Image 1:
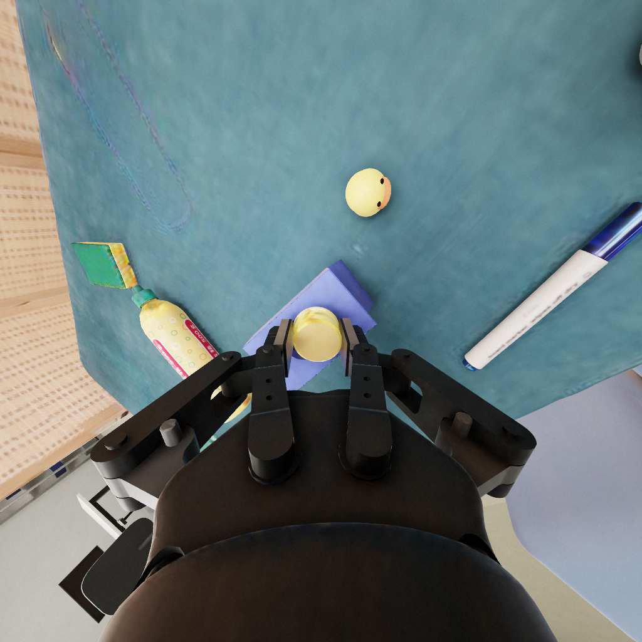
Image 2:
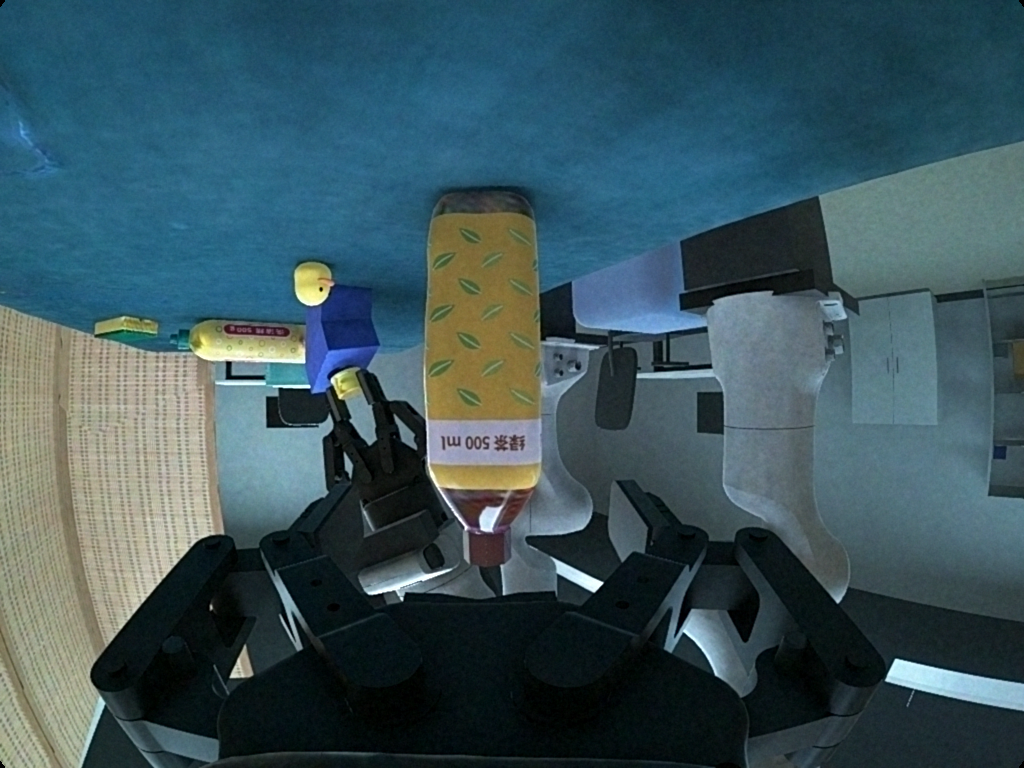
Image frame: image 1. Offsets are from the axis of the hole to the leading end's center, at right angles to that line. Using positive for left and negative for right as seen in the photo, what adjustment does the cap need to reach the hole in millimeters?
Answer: +8.5 mm
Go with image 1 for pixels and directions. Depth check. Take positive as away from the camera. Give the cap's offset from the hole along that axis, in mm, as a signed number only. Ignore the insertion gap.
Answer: -12.4
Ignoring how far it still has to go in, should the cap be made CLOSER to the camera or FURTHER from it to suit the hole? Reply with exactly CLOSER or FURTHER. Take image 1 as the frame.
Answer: FURTHER
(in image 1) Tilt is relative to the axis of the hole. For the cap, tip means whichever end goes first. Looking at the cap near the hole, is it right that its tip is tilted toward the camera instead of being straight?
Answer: Yes
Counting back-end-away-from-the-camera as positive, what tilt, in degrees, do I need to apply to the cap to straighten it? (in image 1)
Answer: -9 degrees
